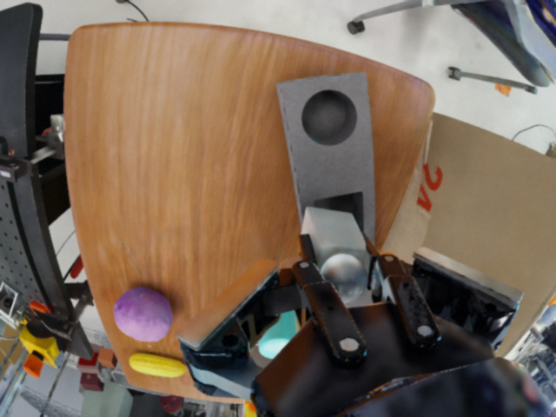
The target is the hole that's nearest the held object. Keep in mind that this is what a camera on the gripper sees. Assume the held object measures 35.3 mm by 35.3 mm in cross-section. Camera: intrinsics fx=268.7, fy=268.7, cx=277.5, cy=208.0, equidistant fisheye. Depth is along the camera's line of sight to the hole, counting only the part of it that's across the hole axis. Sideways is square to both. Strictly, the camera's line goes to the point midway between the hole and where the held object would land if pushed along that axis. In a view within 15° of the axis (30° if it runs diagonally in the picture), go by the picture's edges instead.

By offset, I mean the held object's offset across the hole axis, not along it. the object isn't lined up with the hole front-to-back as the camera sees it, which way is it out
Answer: back, away from the camera
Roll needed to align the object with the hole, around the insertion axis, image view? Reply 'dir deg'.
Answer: ccw 19.2
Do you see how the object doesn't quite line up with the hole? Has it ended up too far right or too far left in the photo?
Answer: It's ended up too far left.
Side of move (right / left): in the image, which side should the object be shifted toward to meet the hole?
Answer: Right
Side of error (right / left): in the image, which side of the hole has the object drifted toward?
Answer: Left
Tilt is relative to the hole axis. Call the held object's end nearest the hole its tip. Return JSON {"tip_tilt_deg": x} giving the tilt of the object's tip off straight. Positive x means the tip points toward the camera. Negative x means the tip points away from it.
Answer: {"tip_tilt_deg": -10.5}
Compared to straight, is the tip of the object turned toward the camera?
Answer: No
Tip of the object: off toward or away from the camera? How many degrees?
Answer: Away, 10.5°
